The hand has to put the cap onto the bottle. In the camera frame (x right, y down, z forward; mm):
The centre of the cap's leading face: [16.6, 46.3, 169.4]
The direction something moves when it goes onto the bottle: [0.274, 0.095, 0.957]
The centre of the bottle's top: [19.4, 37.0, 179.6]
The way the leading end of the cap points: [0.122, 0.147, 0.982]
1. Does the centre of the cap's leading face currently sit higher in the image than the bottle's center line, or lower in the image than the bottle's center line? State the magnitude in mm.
lower, 10.3 mm

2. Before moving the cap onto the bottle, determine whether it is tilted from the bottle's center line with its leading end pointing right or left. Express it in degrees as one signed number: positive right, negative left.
-8.9

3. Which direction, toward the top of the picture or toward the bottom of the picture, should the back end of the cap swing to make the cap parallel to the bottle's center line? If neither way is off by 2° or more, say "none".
down

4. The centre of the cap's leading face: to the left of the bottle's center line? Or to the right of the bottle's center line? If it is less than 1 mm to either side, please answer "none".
none
